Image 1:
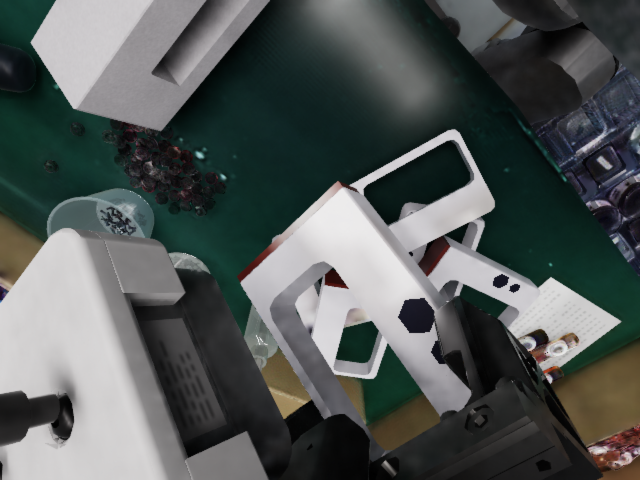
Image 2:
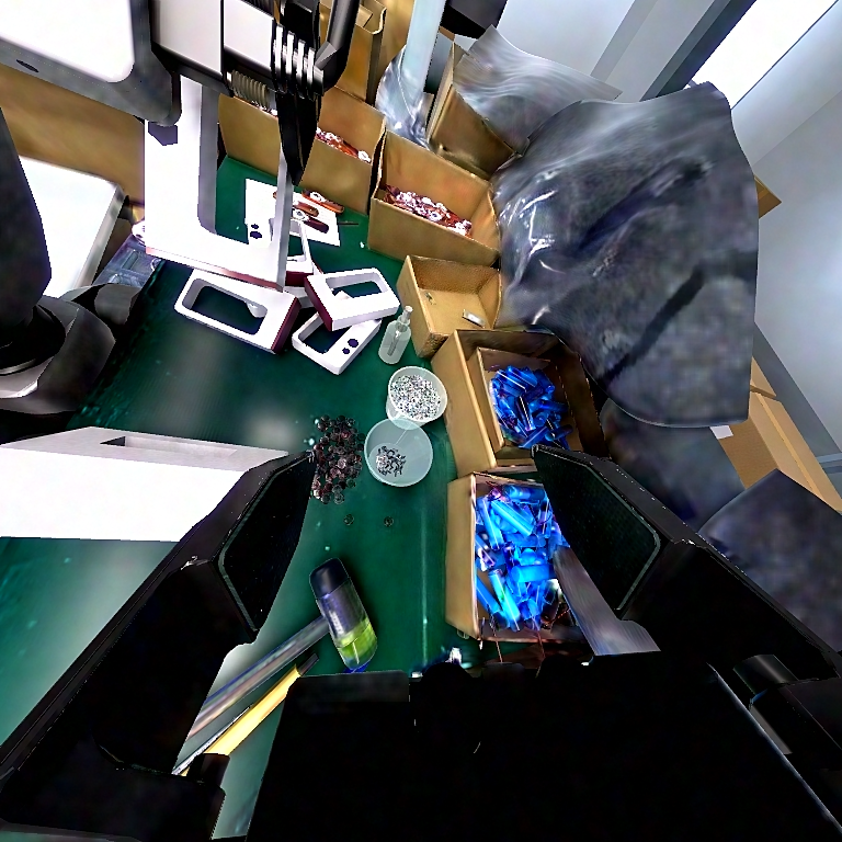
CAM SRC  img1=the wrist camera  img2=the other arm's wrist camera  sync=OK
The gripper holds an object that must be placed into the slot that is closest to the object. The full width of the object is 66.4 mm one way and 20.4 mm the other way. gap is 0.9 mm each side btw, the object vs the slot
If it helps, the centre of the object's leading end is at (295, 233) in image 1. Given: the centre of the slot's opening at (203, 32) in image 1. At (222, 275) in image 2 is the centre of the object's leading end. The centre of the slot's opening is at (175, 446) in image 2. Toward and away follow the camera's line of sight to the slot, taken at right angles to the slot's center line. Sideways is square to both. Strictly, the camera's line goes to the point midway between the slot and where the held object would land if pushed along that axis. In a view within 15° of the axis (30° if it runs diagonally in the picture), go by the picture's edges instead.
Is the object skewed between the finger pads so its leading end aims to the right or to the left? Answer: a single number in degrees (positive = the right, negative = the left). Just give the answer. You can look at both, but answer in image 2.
-0.3
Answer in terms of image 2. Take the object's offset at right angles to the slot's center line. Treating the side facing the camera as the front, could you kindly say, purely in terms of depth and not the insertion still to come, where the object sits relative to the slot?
In front of it
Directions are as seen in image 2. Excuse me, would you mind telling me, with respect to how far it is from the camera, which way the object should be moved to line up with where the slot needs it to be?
Farther from the camera
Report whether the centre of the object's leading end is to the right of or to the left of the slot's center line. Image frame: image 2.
right
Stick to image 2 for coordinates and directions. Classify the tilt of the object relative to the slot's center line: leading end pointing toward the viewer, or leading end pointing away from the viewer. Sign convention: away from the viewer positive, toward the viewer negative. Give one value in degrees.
7.9
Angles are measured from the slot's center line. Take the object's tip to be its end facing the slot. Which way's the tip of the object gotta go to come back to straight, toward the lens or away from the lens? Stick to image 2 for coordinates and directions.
Toward
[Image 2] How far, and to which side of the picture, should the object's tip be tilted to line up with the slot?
5.0° to the left
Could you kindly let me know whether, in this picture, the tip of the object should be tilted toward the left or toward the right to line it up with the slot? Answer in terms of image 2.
The tip should be tilted toward the left.
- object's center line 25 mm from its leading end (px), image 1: (325, 277)
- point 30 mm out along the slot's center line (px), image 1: (234, 72)
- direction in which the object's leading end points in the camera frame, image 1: [-0.54, -0.78, 0.33]
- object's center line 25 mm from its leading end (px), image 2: (223, 230)
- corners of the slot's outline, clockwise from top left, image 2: (98, 443), (125, 435), (237, 449), (225, 458)
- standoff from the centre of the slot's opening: 119 mm
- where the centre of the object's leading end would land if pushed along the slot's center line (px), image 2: (197, 456)
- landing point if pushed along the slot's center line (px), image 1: (161, 49)
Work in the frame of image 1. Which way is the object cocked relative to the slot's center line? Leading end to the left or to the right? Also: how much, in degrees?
right, 1.5°
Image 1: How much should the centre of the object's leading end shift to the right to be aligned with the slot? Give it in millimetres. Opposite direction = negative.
23
